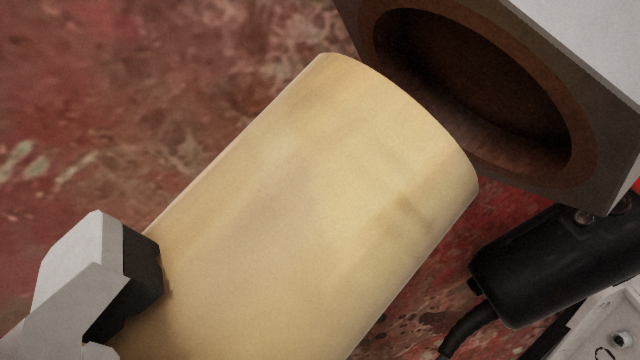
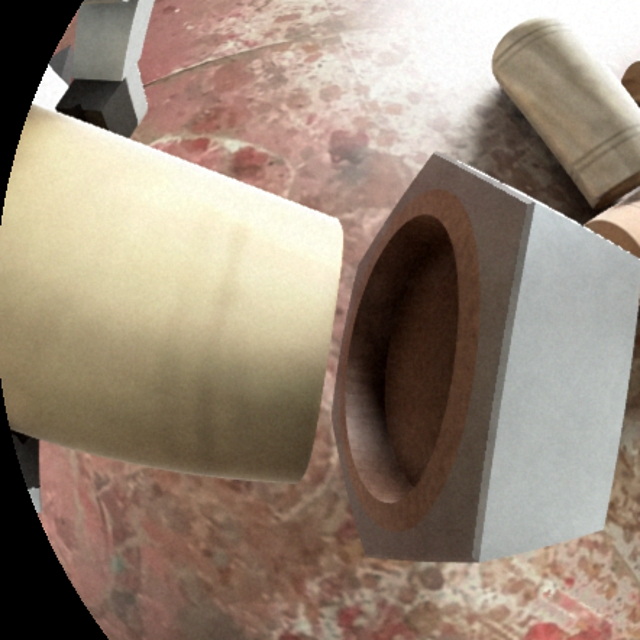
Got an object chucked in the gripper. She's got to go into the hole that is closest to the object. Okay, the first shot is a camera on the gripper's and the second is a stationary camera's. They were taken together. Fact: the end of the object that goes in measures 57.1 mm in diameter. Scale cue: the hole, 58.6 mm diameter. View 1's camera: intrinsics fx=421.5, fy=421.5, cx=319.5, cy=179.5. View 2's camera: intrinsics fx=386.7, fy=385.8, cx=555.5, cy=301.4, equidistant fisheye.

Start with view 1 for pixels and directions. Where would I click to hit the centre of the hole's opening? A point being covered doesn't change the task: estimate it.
(460, 99)

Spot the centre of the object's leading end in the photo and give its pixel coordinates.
(394, 127)

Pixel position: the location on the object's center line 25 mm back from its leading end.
(333, 195)

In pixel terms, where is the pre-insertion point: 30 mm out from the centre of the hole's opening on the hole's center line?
(384, 187)

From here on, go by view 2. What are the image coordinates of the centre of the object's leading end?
(306, 349)

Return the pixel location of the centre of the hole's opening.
(383, 354)

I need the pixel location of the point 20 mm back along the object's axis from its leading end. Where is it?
(218, 328)

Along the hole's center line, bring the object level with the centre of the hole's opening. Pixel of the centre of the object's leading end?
(366, 360)

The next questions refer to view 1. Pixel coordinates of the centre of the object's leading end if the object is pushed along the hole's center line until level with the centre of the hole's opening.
(428, 88)

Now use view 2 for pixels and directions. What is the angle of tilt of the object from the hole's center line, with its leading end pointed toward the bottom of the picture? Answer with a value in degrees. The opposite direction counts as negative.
+0.1

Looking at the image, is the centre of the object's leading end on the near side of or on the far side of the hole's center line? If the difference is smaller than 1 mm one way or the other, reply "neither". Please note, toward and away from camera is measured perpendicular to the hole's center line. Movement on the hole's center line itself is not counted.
far side

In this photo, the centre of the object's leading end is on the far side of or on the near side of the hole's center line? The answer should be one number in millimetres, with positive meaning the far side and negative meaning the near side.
+11.1
